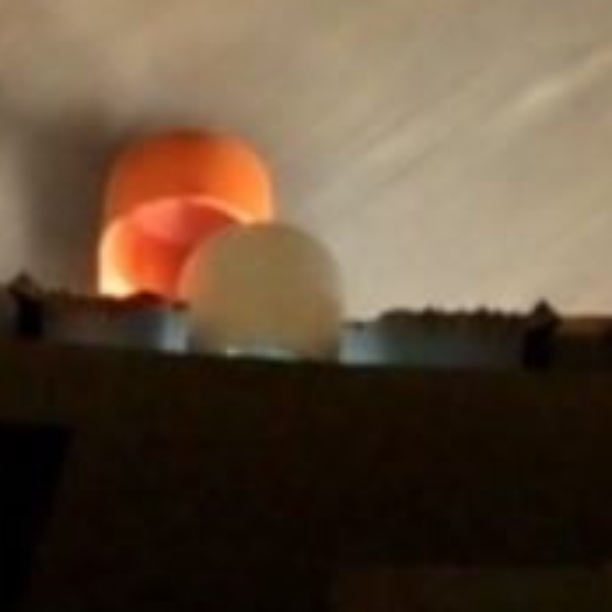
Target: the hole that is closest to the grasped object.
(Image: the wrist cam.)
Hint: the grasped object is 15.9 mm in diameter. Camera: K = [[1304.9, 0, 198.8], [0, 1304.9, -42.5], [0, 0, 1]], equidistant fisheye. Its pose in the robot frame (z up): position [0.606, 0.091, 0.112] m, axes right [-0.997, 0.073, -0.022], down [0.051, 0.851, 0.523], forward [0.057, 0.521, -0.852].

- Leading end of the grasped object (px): (261, 289)
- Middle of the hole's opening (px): (185, 256)
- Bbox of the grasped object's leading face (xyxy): [179, 217, 344, 356]
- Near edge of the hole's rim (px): (185, 201)
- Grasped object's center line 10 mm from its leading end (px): (260, 347)
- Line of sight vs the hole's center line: 45 deg
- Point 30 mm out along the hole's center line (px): (175, 483)
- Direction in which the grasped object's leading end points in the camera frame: [0.05, -0.30, 0.95]
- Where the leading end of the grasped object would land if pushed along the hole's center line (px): (259, 200)
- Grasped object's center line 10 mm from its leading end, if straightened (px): (263, 368)

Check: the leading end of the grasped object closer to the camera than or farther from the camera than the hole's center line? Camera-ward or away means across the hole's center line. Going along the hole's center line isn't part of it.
Closer

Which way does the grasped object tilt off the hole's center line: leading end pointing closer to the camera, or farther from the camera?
Farther

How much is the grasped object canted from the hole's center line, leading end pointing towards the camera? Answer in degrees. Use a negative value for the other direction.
-14

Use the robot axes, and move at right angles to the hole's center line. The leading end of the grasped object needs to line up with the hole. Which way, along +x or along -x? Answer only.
+x

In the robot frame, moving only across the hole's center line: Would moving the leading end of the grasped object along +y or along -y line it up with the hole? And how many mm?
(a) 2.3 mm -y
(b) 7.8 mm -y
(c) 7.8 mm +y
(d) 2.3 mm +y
c

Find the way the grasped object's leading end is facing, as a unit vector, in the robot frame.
[-0.01, 0.25, -0.97]

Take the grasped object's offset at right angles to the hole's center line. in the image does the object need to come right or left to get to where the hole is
left

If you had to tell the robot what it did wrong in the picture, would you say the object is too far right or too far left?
I'd say it's too far right.

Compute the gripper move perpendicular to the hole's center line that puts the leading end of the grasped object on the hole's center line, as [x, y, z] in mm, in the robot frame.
[8.3, 7.8, 0.0]
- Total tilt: 14 deg
